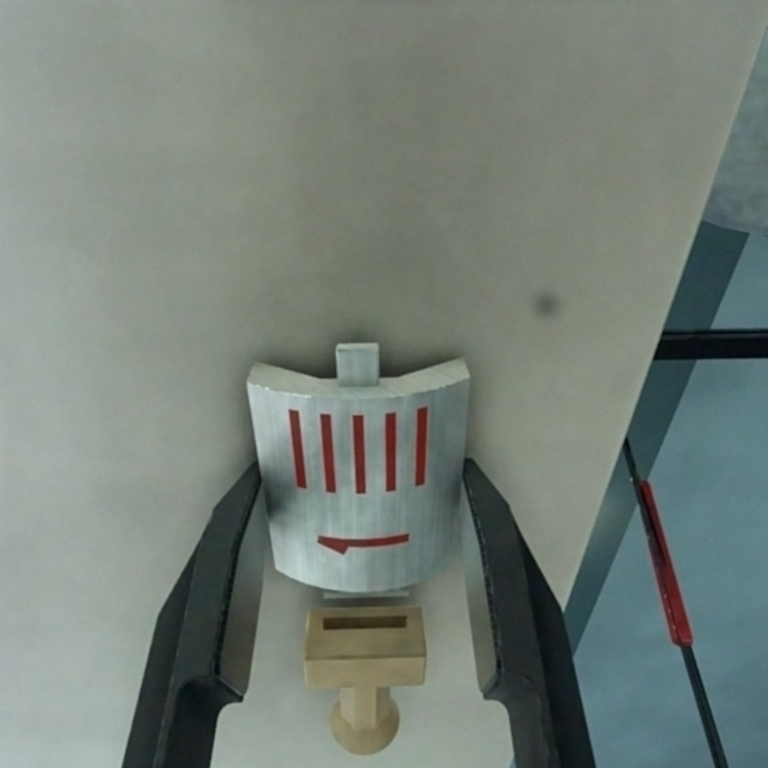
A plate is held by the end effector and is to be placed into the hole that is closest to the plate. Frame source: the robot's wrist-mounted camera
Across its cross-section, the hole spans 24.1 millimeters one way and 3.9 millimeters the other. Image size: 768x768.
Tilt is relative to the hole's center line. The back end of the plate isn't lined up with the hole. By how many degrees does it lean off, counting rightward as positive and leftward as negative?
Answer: -2°

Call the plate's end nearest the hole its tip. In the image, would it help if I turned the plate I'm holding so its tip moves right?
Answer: No

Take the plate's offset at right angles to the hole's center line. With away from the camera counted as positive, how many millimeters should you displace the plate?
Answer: -1.9 mm
